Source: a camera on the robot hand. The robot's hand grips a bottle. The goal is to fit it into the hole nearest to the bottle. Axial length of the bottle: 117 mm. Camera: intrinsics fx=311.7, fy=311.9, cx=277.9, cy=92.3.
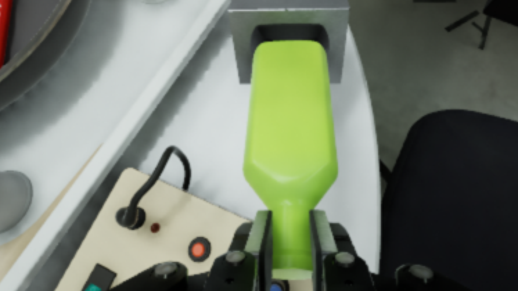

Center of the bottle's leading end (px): (289, 58)
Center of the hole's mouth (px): (289, 47)
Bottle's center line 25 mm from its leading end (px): (290, 89)
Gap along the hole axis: 4.1 mm
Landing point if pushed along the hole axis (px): (290, 54)

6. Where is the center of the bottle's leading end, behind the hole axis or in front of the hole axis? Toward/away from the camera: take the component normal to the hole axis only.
Behind

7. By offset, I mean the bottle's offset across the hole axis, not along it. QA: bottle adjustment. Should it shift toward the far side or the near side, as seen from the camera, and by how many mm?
Near side, 5.4 mm

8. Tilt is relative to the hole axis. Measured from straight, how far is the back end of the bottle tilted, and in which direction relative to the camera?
8.2°, away from the camera

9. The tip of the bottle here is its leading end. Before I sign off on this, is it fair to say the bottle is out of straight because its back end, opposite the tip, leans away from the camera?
Yes

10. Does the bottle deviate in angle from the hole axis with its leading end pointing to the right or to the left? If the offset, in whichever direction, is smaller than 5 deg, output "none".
none
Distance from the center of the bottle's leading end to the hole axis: 5.4 mm
